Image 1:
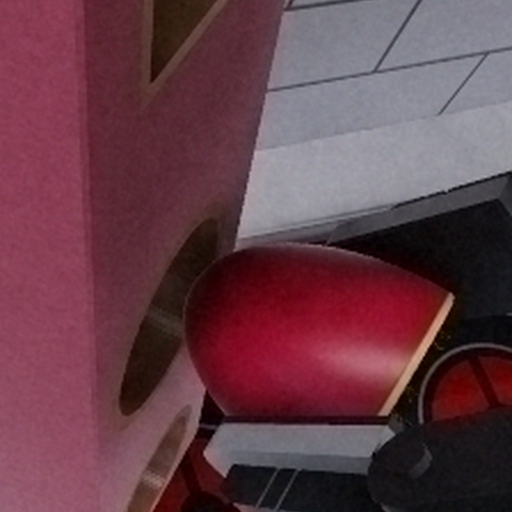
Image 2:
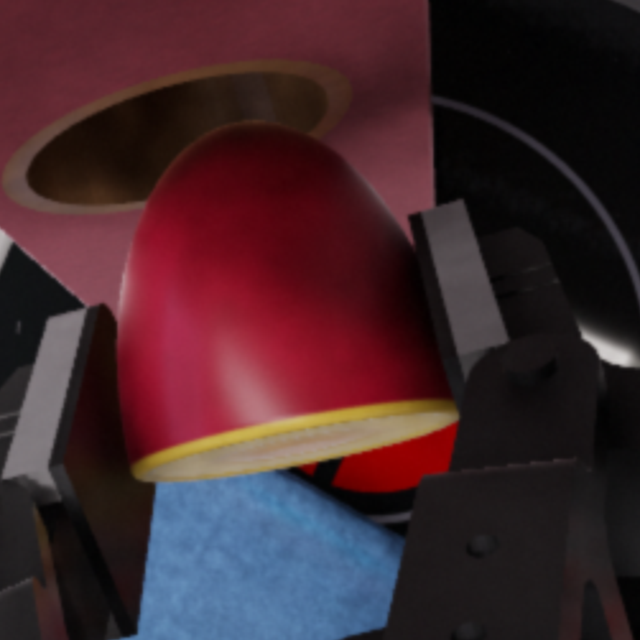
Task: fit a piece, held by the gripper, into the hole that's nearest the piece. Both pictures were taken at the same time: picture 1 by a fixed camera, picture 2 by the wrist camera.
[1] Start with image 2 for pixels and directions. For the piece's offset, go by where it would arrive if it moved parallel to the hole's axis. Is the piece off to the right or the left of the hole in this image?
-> The right

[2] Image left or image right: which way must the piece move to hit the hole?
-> Image left

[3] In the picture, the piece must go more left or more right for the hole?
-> More left

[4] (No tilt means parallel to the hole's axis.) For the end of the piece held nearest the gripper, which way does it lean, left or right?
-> left

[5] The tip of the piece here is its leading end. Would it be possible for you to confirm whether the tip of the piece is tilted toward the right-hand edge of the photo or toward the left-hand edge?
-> It is tilted toward the right-hand edge.

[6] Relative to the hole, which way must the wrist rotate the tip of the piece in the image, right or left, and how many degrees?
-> Left, 5 degrees

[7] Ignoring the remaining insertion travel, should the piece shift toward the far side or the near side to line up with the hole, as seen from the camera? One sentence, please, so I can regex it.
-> It should shift toward the far side.

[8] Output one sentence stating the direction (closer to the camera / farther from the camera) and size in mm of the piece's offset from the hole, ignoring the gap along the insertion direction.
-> The piece is 2 mm closer to the camera.
